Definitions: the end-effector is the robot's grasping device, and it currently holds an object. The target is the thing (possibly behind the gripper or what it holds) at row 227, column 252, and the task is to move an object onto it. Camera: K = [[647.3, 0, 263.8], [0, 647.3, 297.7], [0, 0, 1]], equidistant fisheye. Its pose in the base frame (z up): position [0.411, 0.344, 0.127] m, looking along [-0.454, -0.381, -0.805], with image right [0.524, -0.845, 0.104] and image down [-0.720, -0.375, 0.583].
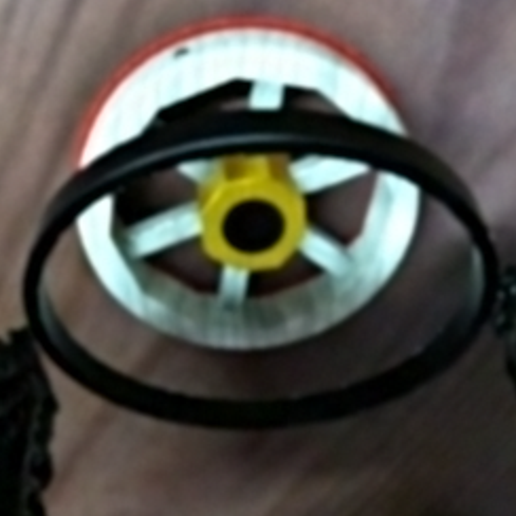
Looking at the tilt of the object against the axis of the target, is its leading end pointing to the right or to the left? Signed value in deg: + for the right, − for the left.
+5

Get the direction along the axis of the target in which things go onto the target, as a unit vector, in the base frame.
[0.00, 0.00, -1.00]

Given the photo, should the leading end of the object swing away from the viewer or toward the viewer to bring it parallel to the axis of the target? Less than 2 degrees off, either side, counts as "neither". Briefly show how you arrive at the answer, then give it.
If it were straight, the object would be seen about 36° from end-on
It's seen about 53° from end-on
Its back end leans 53 - 36 = 17° away from the viewer, so its leading end points toward the viewer
Final answer: Away

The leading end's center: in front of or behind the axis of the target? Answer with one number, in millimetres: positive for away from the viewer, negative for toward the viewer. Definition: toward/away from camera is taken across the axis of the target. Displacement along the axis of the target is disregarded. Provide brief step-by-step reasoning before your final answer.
Leading end at (261, 296), target at (252, 227)
Gap along the axis ≈ 20.9 mm
Pushed straight on, it lands at (249, 229)
Its miss has a component of 1.4 px away from the viewer
Scale that way ≈ 4.75 px/mm
Offset = 1.4 / 4.75 = 0.3 mm
Final answer: +0.3

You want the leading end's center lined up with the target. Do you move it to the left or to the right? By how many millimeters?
Right, 0.6 mm

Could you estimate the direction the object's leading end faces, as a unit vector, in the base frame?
[0.28, 0.11, -0.95]

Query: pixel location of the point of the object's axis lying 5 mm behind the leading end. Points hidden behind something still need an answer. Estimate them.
(262, 322)

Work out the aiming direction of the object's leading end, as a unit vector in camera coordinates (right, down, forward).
[-0.04, -0.80, 0.60]

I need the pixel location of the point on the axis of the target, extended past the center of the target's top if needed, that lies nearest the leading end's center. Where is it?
(264, 294)
